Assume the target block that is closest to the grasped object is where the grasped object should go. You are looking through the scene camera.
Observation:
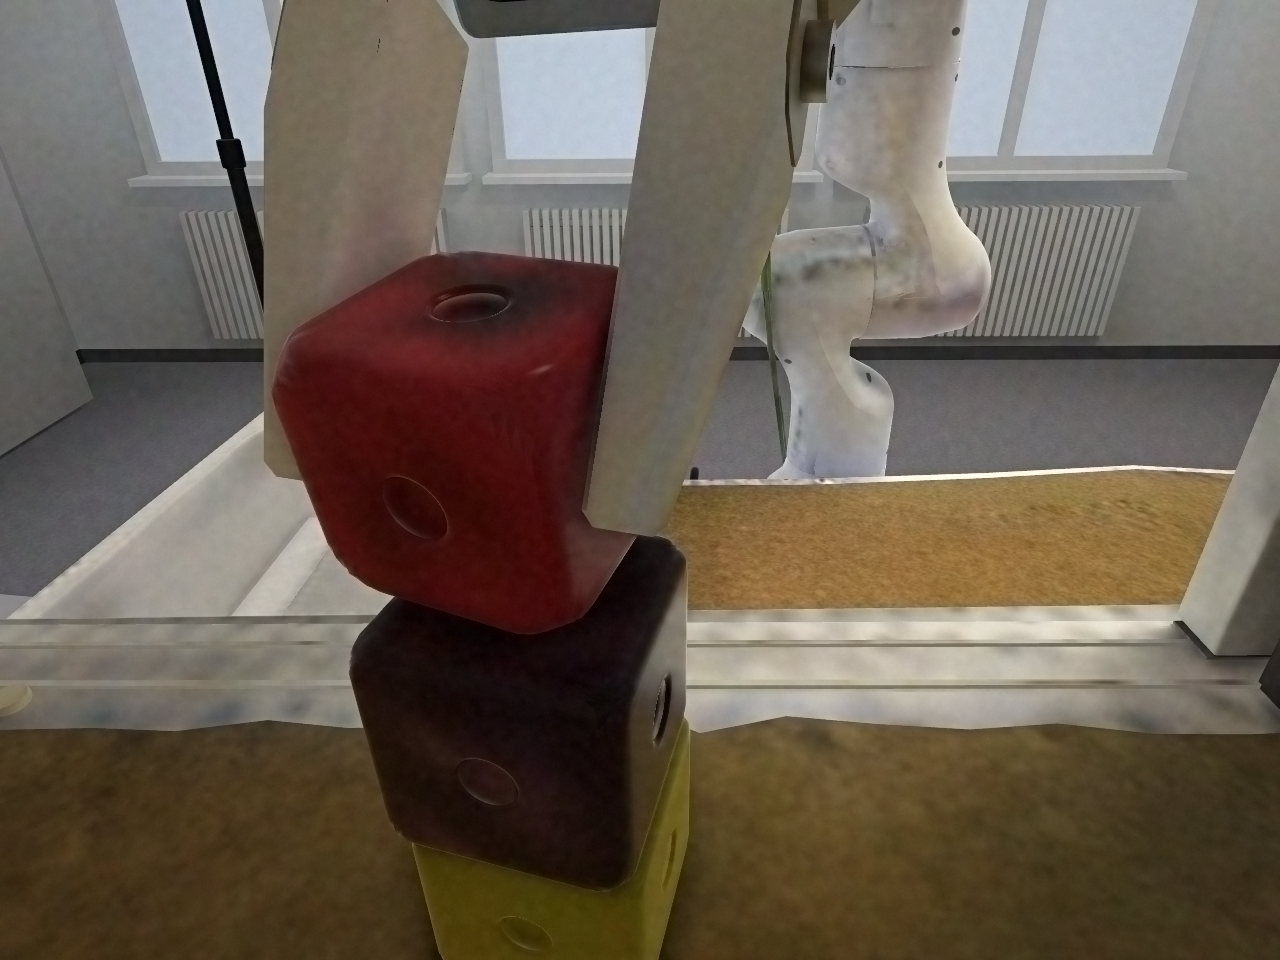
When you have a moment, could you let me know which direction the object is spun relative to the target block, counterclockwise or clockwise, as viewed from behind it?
Clockwise
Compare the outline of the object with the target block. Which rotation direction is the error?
Clockwise
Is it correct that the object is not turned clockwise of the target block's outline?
No
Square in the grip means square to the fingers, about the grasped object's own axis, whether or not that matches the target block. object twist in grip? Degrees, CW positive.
+6.2°
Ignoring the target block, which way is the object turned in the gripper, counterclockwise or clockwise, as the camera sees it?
It's turned clockwise in the gripper.
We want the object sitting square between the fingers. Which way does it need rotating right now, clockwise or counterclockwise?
It needs rotating counterclockwise, by 6.2°.
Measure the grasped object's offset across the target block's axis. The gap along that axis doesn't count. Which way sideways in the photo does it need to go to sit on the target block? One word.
right
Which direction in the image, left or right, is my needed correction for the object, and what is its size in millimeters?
Right, 1.4 mm
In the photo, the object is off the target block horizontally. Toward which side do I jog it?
The right side
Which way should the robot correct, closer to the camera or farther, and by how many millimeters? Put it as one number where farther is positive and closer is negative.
-5.1 mm
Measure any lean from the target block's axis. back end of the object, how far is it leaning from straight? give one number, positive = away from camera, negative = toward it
-6.2°
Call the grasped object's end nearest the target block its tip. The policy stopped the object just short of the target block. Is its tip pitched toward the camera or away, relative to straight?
Its tip is pitched away from the camera.
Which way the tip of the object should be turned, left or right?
It should be turned to the left.
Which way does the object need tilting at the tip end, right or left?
Left
